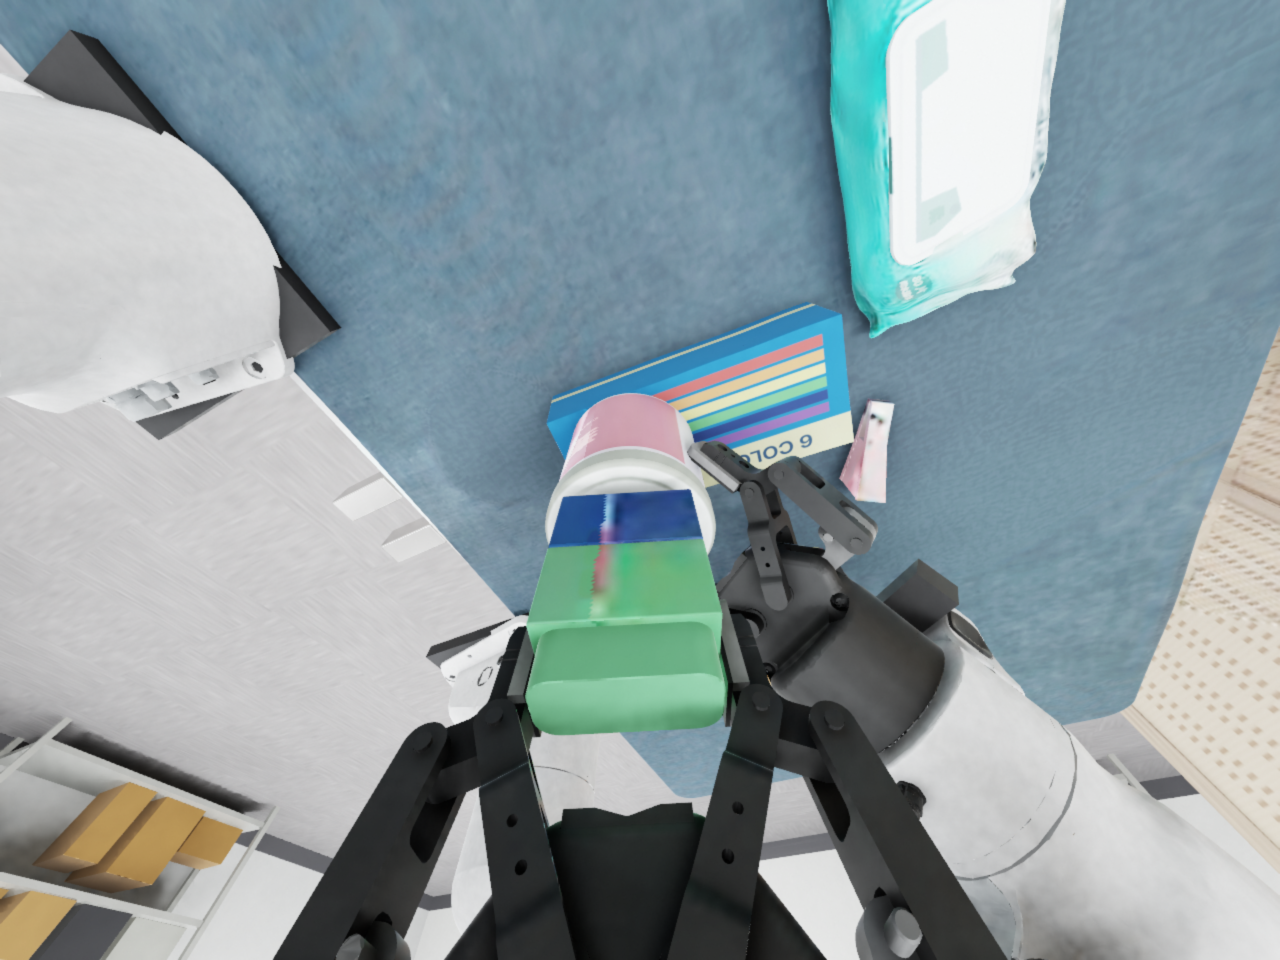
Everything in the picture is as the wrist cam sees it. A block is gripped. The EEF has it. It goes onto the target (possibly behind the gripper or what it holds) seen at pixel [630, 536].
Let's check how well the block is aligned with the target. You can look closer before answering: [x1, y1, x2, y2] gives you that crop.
[270, 380, 800, 910]
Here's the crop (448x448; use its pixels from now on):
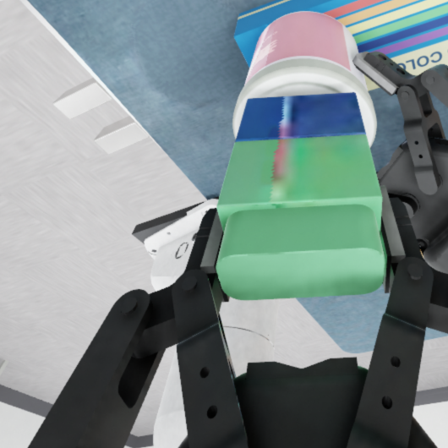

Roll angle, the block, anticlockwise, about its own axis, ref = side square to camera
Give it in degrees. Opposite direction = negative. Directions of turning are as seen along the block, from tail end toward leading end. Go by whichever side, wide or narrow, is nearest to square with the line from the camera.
4

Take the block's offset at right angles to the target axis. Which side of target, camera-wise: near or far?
Near.

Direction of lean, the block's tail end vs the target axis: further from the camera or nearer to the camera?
nearer

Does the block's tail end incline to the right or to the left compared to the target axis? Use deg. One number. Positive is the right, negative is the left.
1

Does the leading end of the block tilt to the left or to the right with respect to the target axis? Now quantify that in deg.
1 degree left

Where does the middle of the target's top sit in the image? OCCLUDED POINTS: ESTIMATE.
(304, 132)

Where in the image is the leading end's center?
(305, 138)

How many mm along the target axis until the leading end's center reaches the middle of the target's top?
15.5 mm

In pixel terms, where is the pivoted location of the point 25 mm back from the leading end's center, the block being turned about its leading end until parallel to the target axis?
(304, 169)

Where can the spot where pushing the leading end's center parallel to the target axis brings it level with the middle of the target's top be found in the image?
(305, 121)

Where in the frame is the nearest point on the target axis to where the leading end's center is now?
(304, 149)
